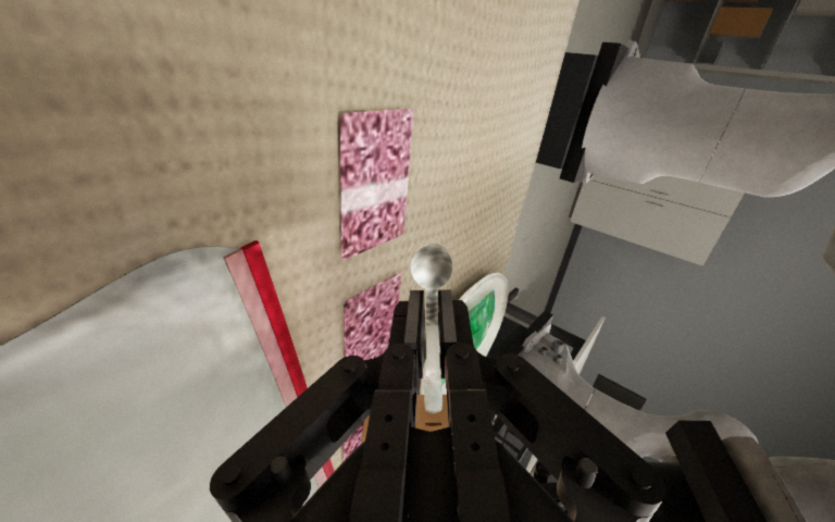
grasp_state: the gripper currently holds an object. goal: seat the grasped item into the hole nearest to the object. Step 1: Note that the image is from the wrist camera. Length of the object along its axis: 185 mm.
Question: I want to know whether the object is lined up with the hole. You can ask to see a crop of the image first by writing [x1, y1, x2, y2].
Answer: [380, 360, 490, 470]
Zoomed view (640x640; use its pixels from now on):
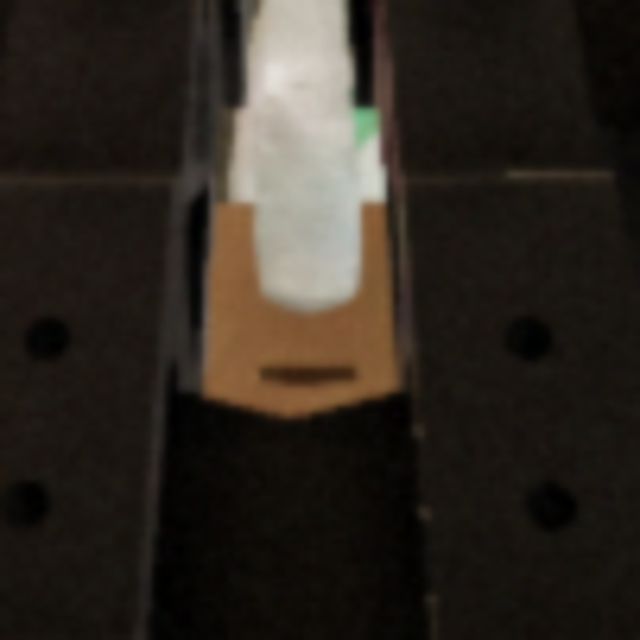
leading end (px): (308, 307)
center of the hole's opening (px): (307, 375)
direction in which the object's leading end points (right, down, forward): [0.04, 0.67, 0.74]
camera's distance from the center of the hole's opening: 32.9 cm
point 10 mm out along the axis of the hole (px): (305, 342)
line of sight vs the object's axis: 20°
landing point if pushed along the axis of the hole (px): (314, 402)
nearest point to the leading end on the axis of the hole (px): (301, 279)
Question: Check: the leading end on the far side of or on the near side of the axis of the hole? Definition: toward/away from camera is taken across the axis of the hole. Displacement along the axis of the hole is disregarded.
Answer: near side
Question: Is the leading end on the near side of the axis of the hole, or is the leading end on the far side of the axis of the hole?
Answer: near side
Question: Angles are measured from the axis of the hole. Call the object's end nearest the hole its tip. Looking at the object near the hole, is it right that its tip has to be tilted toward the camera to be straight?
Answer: Yes
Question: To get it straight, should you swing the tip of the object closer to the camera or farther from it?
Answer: closer
